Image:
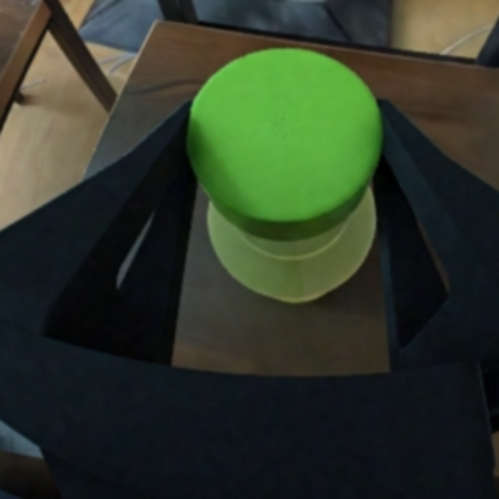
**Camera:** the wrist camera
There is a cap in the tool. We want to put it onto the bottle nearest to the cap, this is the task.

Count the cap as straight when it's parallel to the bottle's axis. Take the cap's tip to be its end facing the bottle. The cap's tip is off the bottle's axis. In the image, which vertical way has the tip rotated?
Down

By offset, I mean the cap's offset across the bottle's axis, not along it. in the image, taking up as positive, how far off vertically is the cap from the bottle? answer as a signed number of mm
+4.7 mm

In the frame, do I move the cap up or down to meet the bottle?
down

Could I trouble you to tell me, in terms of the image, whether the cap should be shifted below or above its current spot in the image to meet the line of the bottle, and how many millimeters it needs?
Below, 4.7 mm
